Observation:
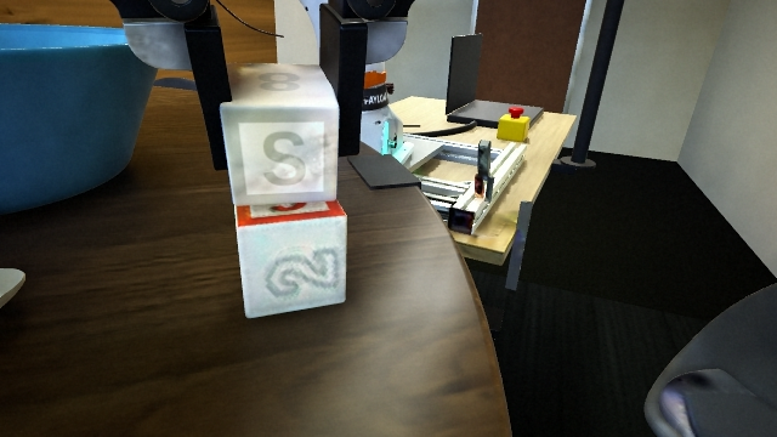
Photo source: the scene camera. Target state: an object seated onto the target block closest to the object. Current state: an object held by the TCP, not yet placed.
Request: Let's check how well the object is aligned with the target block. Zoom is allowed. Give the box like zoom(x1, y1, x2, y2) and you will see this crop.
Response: zoom(150, 50, 400, 300)
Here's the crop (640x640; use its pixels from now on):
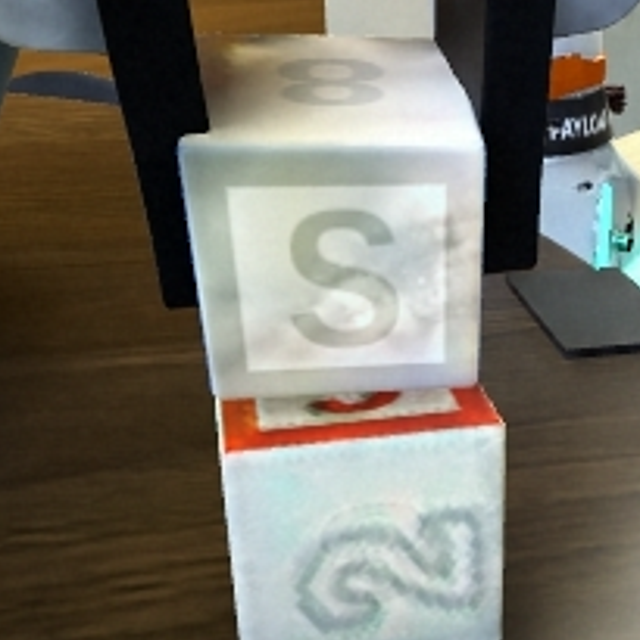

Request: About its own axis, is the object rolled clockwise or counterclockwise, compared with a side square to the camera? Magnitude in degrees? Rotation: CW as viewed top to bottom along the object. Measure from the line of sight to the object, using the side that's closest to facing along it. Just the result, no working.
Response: 0°

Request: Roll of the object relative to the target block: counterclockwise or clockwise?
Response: clockwise

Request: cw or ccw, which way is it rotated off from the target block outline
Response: cw

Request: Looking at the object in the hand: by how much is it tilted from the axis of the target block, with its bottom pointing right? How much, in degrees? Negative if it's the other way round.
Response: -1

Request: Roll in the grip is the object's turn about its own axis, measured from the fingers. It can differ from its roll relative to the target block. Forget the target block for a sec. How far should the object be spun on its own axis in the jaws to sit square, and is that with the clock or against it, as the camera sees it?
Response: 8 degrees against the clock

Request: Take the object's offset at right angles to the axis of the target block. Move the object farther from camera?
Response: No

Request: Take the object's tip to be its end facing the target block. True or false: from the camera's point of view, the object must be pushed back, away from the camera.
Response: False

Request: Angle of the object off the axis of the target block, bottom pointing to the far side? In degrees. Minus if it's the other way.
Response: +14

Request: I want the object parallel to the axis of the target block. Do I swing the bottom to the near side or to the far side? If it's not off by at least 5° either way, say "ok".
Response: near side
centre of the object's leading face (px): (344, 324)
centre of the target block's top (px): (350, 382)
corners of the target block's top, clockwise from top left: (210, 348), (451, 328), (508, 422), (218, 453)
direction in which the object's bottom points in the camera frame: [-0.10, 0.77, 0.63]
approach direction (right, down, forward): [-0.04, 0.90, 0.43]
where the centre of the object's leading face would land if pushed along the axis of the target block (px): (346, 358)
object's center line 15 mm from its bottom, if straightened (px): (336, 200)
